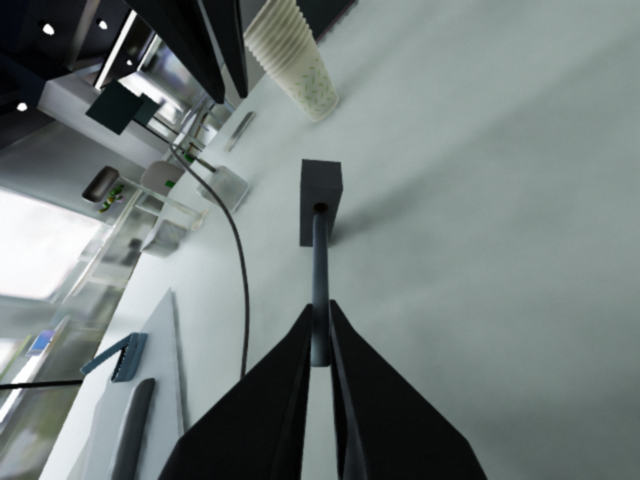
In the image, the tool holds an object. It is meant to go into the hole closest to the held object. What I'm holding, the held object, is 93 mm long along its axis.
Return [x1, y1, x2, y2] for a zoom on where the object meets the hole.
[270, 170, 370, 270]
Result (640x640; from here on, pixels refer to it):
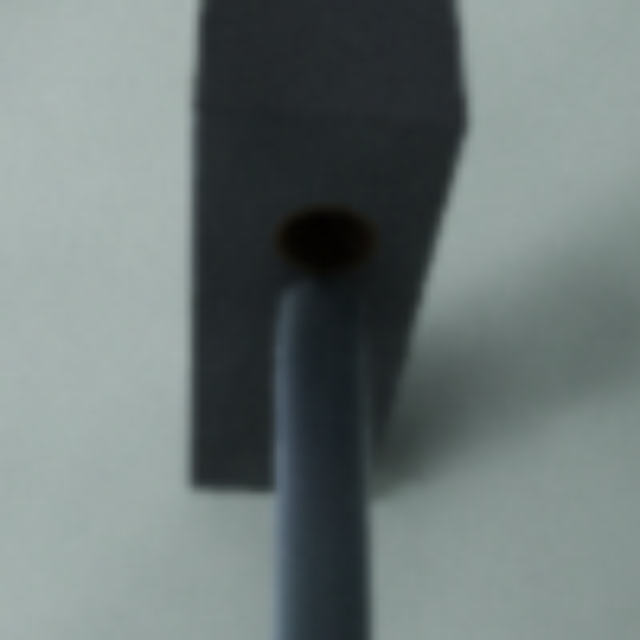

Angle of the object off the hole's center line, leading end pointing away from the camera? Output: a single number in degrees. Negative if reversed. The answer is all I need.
3

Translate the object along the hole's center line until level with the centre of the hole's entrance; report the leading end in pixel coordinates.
[321, 288]

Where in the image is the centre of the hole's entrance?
[325, 240]

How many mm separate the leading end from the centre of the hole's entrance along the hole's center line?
1.7 mm

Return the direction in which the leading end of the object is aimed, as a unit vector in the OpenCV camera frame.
[0.00, -0.83, 0.56]

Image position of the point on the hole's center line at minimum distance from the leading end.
[325, 252]

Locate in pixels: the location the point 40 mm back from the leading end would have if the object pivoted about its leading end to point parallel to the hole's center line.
[323, 621]

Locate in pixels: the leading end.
[321, 300]

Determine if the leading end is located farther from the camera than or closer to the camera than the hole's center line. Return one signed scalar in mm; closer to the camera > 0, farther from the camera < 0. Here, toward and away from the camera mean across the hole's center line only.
-8.5

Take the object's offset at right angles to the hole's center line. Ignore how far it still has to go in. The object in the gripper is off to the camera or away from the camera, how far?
Away from the camera, 8.5 mm.

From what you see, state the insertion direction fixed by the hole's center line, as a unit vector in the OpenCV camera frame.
[0.00, -0.86, 0.52]

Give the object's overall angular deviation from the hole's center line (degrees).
3°
